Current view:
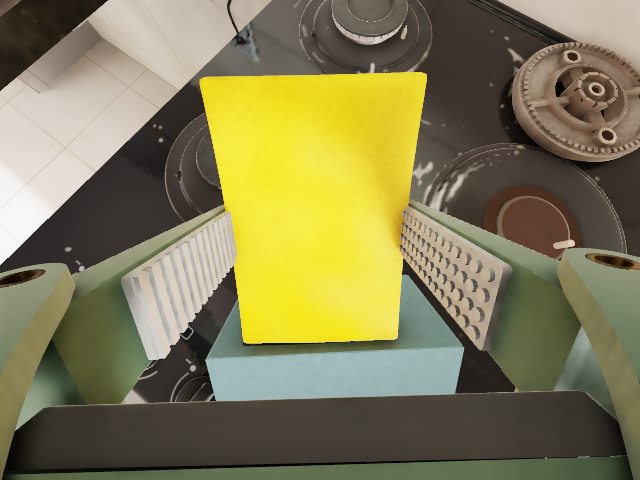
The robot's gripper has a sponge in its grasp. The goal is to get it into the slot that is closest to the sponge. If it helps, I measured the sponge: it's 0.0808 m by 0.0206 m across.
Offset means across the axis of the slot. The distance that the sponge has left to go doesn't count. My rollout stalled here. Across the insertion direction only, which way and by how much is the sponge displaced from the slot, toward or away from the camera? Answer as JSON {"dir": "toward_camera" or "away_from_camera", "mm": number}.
{"dir": "toward_camera", "mm": 5.4}
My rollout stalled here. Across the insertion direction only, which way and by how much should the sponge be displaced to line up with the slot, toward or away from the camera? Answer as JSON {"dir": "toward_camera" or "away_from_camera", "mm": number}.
{"dir": "away_from_camera", "mm": 5.4}
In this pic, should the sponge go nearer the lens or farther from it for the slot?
Farther
